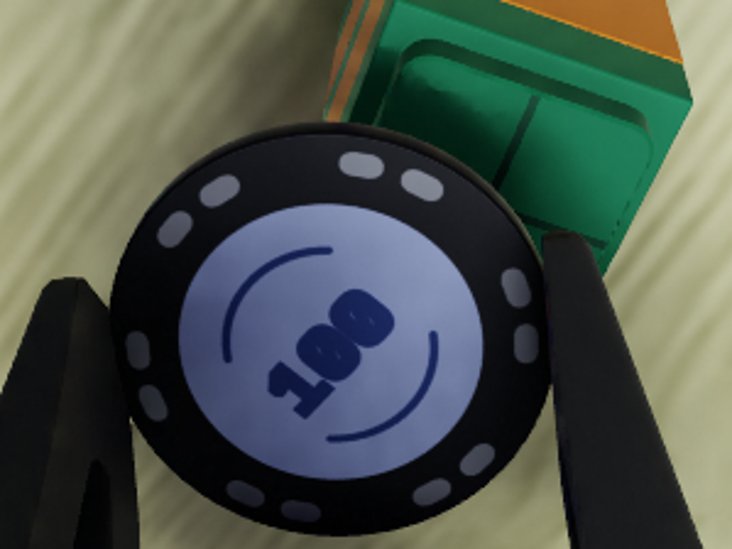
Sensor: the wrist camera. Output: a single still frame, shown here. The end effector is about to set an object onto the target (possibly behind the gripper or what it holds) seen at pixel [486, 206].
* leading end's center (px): (331, 331)
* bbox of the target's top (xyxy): [319, 47, 666, 349]
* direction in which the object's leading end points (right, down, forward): [0.09, -0.40, 0.91]
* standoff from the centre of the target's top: 22 mm
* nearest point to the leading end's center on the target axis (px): (488, 321)
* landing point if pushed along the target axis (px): (347, 216)
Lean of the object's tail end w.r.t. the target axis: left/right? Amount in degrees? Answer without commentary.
0 degrees
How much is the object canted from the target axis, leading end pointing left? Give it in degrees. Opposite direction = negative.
0
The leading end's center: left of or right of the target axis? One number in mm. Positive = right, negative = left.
-14
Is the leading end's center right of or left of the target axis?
left
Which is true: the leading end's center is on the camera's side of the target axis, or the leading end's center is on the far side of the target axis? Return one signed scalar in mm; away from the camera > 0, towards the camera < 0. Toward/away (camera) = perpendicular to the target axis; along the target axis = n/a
2
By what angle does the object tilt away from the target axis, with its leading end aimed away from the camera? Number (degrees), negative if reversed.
8
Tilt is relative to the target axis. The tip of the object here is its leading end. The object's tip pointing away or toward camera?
away
